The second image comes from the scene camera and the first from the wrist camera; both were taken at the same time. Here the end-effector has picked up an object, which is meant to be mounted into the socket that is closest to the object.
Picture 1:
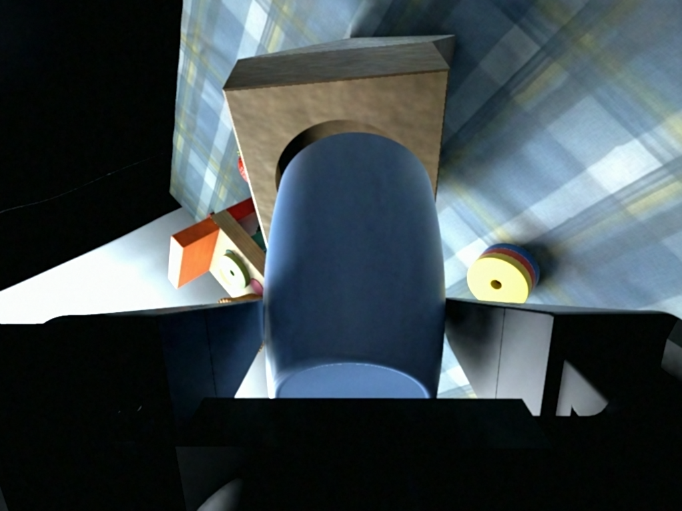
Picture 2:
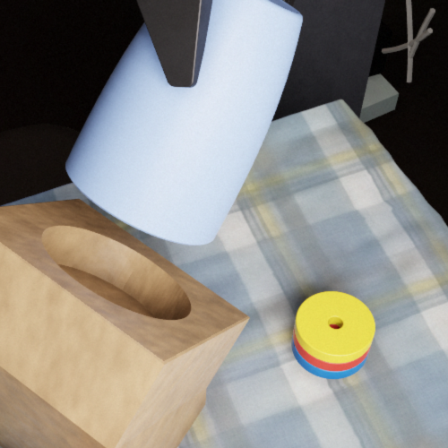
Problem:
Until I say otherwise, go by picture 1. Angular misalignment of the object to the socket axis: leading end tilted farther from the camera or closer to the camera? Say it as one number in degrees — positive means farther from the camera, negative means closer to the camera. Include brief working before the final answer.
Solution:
If it were straight, the object would be seen about 35° from end-on
It's seen about 36° from end-on
Its back end leans 36 - 35 = 1° farther from the camera, so its leading end points closer to the camera
So: -1
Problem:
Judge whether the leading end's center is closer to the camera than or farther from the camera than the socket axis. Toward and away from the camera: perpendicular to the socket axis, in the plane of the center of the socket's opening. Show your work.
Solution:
Picture 1: leading end at [355, 202], socket at [342, 183]
Picture 2: leading end at [140, 200], socket at [118, 270]
Let g be the gap along the axis, d the offset away from picture 1's camera, and s the offset to the right in picture 1
s ≈ 6.3 mm
In picture 1 it looks 9.6 mm out along the axis: 0.54 g + 0.84 d - 0.02 s = 9.6
In picture 2 it looks 33.5 mm out along the axis: 0.94 g - 0.11 d + 0.32 s = 33.5
Solving: g = 32.4 mm, d = -9.3 mm
So: Closer
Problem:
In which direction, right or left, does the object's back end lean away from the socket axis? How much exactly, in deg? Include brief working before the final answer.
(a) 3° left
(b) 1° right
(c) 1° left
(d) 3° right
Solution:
Leading end at [355, 202]
50 mm back along its center line: [354, 273]
If it were straight, that would be at [361, 273]
The difference has a component of 7.2 px left
At about 2.43 px/mm, that's 7.2 / 2.43 = 3.0 mm
Its back end leans asin(3.0 / 50) = 3° that way, so its leading end points right
So: a
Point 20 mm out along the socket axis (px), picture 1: [343, 203]
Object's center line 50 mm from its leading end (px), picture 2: [190, 104]
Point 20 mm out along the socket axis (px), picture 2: [138, 234]
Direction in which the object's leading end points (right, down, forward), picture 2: [-0.46, 0.81, 0.37]
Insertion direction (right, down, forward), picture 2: [-0.48, 0.82, 0.31]
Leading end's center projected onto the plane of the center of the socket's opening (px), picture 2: [109, 258]
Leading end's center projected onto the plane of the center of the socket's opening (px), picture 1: [352, 169]
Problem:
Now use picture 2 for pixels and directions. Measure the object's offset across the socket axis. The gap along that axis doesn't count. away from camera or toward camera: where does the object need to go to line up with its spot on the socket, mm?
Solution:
toward camera, 9.1 mm
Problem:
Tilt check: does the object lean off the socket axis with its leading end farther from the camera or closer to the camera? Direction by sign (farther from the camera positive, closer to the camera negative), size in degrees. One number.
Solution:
3
